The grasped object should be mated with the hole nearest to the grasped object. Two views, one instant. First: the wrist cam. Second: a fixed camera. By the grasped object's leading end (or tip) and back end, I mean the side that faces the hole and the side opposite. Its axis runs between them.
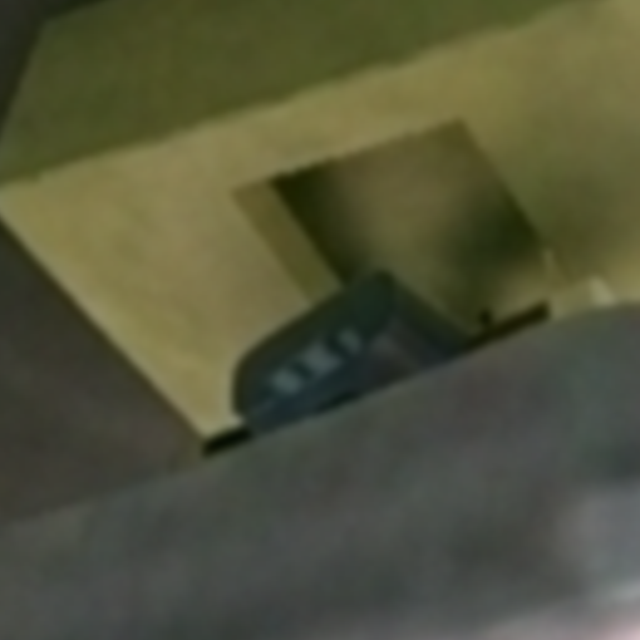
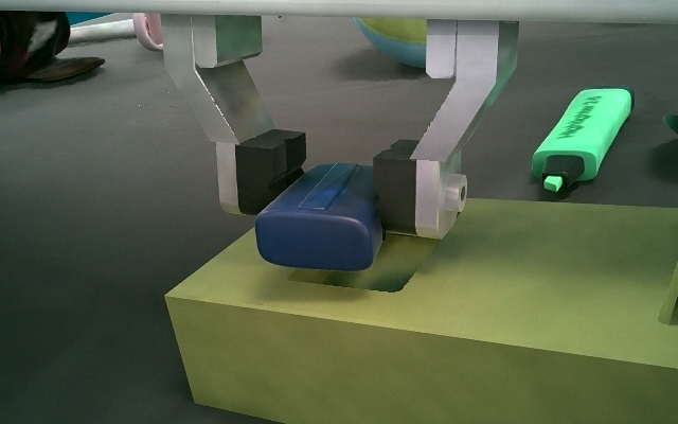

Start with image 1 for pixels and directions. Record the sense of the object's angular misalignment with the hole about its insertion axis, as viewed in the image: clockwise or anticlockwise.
anticlockwise
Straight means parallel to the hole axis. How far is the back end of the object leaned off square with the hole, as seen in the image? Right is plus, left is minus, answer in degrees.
3°
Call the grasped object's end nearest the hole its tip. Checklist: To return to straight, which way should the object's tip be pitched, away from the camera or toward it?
The tip should be pitched 8° toward the camera.
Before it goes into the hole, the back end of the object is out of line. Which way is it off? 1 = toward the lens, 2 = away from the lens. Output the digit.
1
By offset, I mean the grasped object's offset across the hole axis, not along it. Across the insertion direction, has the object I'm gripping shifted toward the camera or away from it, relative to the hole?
It has shifted away from the camera.
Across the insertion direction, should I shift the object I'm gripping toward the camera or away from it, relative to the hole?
I should shift it toward the camera.
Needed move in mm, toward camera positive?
12.3 mm
